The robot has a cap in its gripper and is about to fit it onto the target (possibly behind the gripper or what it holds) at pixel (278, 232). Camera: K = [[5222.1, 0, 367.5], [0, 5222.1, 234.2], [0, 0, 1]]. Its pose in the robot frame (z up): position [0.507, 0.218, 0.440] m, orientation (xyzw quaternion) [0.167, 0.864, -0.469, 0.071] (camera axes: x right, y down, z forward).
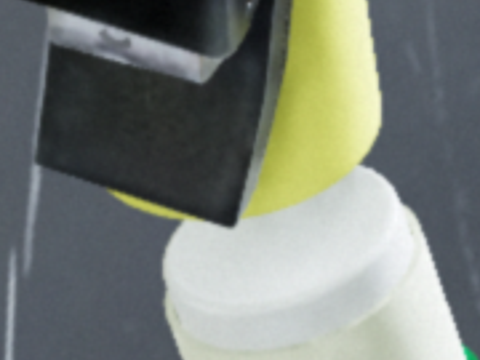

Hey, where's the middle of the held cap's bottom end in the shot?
(232, 125)
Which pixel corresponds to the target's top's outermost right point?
(396, 188)
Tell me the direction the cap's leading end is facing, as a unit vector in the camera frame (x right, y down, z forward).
[0.11, 0.76, 0.64]
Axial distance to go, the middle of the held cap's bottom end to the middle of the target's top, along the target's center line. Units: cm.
0.7 cm
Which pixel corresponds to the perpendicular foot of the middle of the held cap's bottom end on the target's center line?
(258, 176)
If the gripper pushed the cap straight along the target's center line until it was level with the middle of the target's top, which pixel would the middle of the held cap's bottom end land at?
(252, 181)
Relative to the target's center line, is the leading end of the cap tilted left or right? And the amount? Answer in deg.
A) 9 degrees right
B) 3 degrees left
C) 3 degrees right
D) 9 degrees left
D
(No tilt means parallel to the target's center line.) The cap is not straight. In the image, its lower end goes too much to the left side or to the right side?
left
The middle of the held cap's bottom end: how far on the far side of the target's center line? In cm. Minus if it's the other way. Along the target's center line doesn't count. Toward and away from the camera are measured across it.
+1.1
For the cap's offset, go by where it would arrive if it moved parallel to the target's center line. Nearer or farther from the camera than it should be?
farther
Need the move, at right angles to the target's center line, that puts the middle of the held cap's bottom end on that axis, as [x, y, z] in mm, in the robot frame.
[-0.5, 10.6, 0.0]
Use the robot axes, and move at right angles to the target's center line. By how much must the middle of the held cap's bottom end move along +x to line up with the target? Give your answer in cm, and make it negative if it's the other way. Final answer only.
-0.1
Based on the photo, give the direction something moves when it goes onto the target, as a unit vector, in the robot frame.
[0.00, 0.00, -1.00]
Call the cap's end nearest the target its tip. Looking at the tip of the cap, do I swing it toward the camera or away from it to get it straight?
Toward
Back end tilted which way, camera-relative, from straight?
Toward the camera.
